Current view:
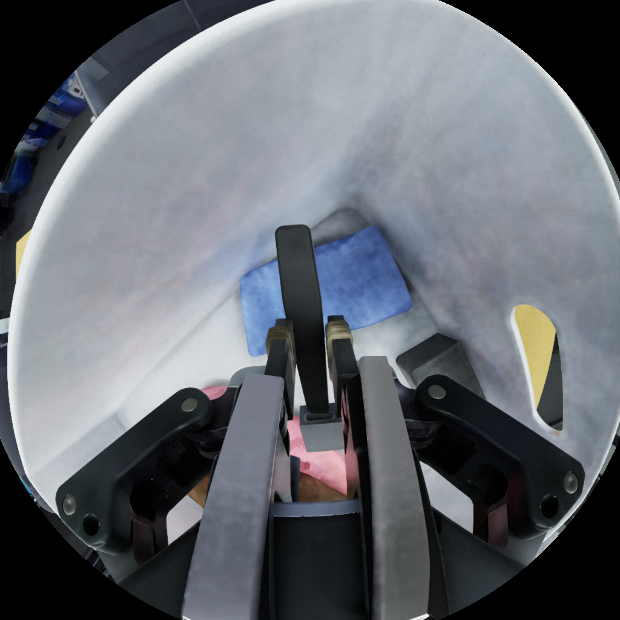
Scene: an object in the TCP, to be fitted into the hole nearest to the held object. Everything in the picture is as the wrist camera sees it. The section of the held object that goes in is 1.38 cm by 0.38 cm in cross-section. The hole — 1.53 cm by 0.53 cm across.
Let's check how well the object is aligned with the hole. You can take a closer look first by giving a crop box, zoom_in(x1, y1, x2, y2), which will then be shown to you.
zoom_in(250, 340, 350, 440)
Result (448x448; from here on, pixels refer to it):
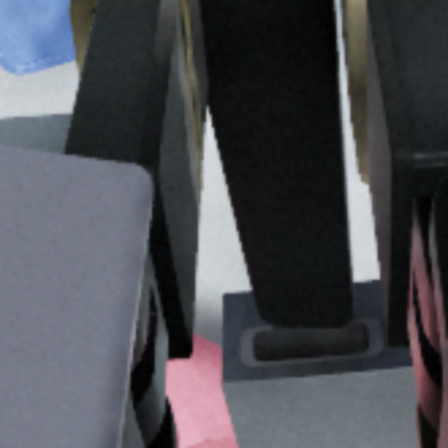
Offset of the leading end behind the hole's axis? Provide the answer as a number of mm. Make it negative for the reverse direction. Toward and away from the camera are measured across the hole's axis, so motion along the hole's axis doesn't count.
2.5
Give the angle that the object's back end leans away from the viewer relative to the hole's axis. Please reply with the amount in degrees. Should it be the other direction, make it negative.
-1
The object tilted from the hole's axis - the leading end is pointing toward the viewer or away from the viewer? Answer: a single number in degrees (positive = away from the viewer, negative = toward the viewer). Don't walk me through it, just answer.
1
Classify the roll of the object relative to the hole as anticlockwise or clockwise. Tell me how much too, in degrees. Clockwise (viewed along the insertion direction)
clockwise, 7°
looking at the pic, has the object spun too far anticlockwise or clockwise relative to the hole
clockwise
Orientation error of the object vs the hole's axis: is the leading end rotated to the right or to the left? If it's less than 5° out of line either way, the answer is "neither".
neither
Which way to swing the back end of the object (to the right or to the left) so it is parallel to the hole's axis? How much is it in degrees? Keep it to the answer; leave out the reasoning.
0°
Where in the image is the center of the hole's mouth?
[310, 342]
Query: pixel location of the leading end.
[308, 320]
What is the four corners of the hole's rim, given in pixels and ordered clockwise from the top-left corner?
[253, 331], [367, 321], [370, 352], [253, 362]
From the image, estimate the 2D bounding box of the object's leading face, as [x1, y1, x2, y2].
[264, 308, 352, 331]
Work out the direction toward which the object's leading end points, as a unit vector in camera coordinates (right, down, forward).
[0.11, 0.87, 0.48]
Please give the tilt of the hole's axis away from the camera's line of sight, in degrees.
36°
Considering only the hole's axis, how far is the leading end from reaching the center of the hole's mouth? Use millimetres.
1.7 mm
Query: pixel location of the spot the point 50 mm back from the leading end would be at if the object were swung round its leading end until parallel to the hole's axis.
[265, 27]
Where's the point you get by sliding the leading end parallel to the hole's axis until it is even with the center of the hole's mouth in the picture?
[309, 327]
